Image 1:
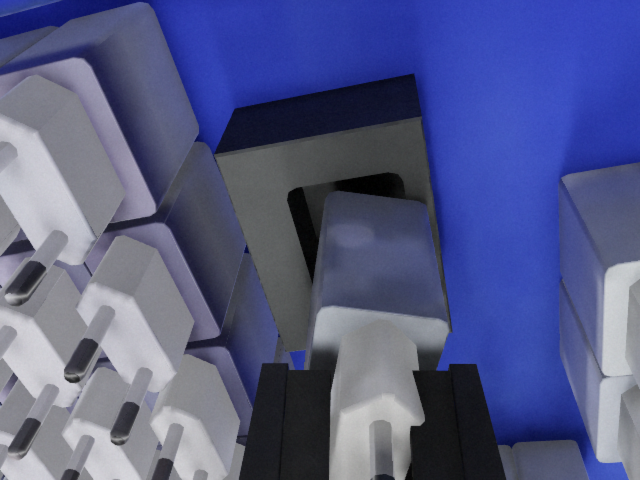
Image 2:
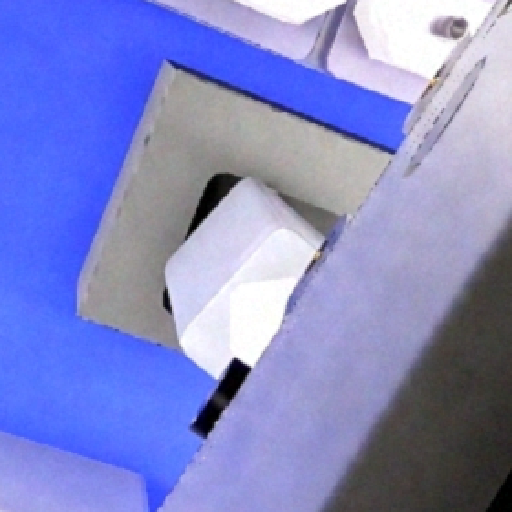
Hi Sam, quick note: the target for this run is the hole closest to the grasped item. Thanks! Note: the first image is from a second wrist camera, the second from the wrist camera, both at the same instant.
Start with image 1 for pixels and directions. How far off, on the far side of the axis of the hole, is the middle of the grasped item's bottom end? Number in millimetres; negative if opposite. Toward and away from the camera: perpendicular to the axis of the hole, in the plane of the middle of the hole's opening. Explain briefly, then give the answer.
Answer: Image 1: leading end at (365, 256), hole at (357, 248)
Image 2: leading end at (277, 284), hole at (286, 276)
Let g be the gap along the axis, d the offset away from image 1's camera, and s the offset to the right in image 1
s ≈ 2.0 mm
In image 1 it looks 2.0 mm out along the axis: 0.59 g + 0.81 d - 0.01 s = 2.0
In image 2 it looks 0.3 mm out along the axis: 0.29 g - 0.88 d + 0.39 s = 0.3
Solving: g = 1.8 mm, d = 1.2 mm
So: 1.2
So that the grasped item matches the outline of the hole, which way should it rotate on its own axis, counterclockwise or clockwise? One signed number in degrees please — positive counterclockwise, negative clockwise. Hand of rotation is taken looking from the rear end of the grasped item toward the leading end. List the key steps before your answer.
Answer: Across its leading end, its midline runs from (317, 250) to (413, 262)
Matched to the hole, that would run from (318, 264) to (413, 249)
So it's rolled about 20° clockwise
So: 20
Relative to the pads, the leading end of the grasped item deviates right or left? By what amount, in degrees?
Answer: 0°
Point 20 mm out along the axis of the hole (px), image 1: (356, 299)
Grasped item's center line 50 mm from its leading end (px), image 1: (369, 414)
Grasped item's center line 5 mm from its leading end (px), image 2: (281, 291)
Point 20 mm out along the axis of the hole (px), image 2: (305, 304)
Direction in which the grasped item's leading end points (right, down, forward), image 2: [-0.15, -0.20, 0.97]
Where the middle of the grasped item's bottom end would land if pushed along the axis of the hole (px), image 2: (276, 281)
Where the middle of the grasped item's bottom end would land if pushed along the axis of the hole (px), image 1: (365, 252)
